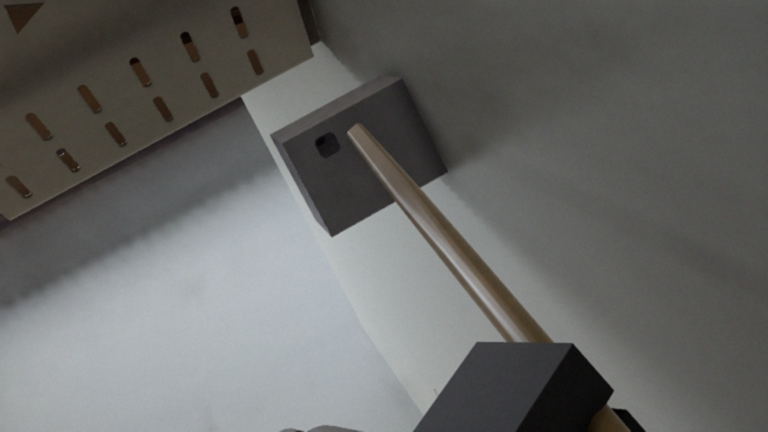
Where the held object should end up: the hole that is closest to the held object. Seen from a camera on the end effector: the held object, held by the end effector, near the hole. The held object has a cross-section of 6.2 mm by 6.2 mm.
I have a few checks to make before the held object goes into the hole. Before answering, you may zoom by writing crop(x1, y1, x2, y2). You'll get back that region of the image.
crop(270, 90, 390, 210)
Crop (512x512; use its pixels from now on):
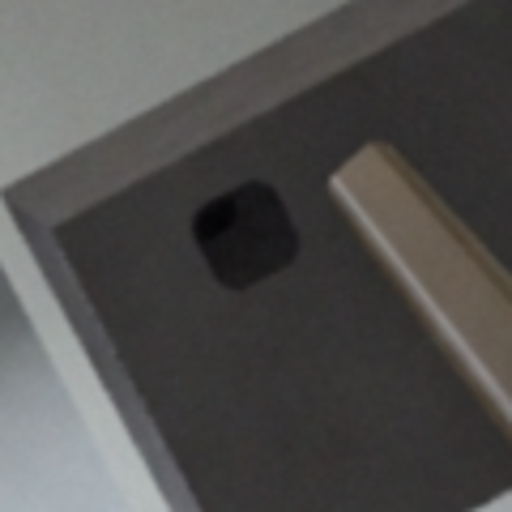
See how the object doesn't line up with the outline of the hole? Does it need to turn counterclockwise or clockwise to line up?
clockwise
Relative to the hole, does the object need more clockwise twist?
Yes.
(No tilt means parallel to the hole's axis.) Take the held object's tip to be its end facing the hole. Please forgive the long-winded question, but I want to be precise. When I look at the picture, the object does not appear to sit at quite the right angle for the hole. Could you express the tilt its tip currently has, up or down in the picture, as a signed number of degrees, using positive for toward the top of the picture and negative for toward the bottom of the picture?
+3.9°
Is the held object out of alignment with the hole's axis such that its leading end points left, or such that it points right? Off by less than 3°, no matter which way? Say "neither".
Right
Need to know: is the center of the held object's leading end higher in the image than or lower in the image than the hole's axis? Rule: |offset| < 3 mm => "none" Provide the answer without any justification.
Higher
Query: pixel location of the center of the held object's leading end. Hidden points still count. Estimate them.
(374, 188)
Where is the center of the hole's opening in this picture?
(246, 235)
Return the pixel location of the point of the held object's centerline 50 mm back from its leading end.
(477, 311)
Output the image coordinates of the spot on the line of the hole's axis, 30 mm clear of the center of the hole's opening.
(319, 275)
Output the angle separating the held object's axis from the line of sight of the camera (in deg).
11.8°
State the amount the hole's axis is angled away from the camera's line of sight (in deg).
12.0°
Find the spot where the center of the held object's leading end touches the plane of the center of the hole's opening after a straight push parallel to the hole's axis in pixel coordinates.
(309, 161)
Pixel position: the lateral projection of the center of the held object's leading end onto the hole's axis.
(306, 268)
